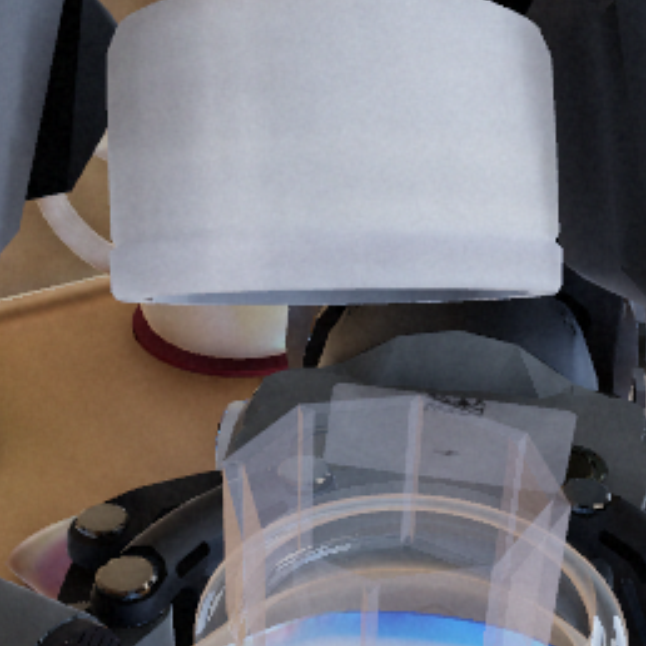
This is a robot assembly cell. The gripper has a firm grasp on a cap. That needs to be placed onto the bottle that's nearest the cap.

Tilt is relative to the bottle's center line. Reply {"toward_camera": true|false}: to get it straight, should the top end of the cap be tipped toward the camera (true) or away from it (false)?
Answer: {"toward_camera": true}

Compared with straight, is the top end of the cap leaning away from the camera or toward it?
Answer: Away

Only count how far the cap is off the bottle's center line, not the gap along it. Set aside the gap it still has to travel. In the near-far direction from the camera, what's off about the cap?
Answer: It's too far from the camera.

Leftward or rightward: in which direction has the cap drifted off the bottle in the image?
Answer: Leftward

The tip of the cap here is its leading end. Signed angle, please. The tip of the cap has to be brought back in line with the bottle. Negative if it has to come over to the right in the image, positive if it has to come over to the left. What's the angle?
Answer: 4°

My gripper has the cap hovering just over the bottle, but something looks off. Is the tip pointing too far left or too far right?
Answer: Too far right.

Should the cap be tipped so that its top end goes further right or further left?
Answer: right
